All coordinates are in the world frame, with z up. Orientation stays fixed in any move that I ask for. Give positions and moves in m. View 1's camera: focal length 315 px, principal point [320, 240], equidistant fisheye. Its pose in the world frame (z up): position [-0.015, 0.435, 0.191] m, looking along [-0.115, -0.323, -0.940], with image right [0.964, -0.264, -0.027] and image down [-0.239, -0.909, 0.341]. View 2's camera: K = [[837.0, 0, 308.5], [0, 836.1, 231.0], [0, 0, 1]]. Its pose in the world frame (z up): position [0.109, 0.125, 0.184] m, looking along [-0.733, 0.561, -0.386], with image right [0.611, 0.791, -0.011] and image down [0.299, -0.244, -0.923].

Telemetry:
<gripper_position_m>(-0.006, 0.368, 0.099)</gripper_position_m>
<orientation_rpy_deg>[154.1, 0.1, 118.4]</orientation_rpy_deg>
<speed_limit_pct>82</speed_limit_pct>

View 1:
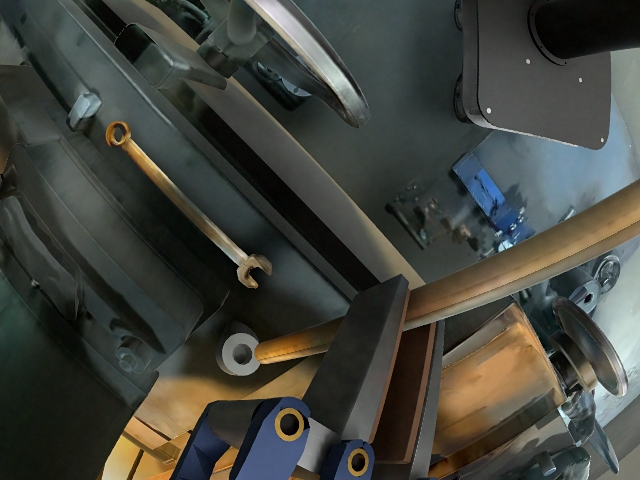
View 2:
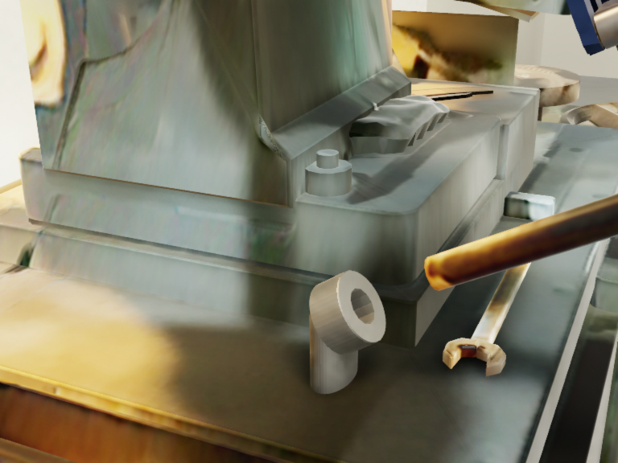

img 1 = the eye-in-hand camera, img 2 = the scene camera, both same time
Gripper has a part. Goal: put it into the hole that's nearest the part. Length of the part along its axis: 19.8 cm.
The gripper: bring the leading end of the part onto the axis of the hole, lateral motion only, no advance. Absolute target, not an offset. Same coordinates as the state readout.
(-0.006, 0.368, 0.099)

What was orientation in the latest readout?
[154.1, 0.1, 118.4]
